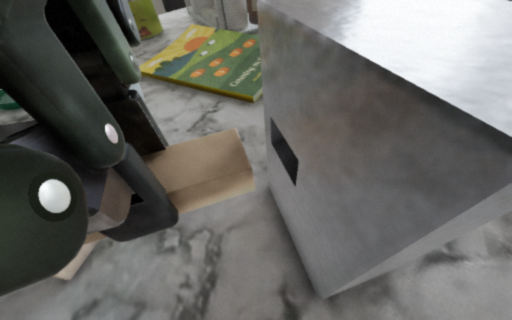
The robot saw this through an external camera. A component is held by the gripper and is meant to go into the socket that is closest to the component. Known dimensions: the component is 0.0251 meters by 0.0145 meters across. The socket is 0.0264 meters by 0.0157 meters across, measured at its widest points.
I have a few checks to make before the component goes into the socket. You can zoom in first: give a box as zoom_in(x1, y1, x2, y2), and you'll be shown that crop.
zoom_in(110, 30, 310, 230)
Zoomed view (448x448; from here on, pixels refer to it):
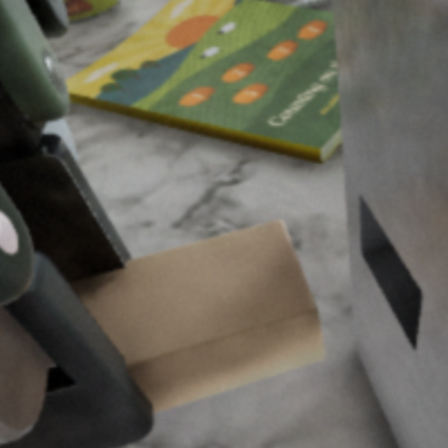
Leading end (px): (304, 286)
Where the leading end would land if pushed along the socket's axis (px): (375, 265)
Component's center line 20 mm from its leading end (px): (199, 316)
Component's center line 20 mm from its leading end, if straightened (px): (198, 316)

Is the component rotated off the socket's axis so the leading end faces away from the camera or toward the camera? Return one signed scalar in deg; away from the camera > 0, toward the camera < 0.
0

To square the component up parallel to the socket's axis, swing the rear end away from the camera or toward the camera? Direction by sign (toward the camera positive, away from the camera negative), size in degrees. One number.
0
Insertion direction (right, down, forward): [0.95, -0.28, 0.14]

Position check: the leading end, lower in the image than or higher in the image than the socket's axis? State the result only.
Higher

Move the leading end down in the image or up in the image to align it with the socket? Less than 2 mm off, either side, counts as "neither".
neither

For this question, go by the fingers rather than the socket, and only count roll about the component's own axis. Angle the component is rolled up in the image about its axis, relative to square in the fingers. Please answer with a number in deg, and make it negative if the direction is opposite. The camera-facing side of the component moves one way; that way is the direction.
2

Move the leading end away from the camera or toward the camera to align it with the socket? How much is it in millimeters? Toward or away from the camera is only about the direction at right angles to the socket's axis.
6.4 mm toward
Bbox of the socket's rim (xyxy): [359, 191, 422, 352]
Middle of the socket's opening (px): (386, 269)
